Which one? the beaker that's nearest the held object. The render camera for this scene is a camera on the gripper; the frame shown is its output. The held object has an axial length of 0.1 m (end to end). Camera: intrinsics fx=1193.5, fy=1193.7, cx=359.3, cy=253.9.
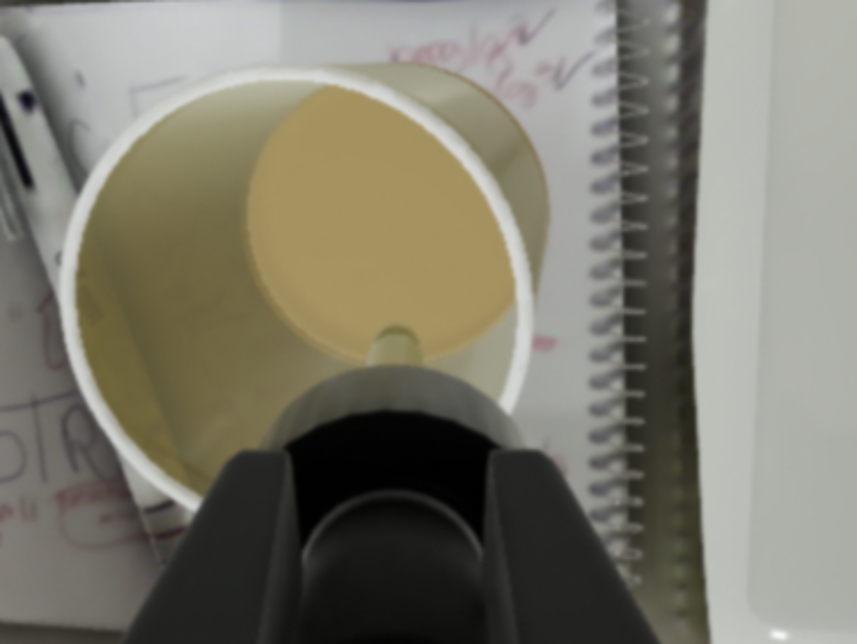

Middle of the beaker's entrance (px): [286, 310]
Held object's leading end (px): [396, 342]
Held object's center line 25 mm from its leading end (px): [395, 391]
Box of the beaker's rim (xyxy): [71, 78, 516, 527]
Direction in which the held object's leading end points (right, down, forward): [0.03, -0.14, 0.99]
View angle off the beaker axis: 19 degrees
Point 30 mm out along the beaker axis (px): [220, 367]
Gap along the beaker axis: 0.8 cm
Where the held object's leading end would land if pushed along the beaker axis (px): [405, 327]
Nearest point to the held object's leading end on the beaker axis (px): [271, 323]
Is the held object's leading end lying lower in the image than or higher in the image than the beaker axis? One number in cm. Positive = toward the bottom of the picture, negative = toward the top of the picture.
0.2
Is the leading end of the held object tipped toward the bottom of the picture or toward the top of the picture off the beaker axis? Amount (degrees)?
2 degrees down
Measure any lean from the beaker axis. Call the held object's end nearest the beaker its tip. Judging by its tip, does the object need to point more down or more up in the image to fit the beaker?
up
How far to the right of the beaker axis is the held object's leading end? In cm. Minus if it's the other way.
1.6
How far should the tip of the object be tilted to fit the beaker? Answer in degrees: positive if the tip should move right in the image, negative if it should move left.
+9°
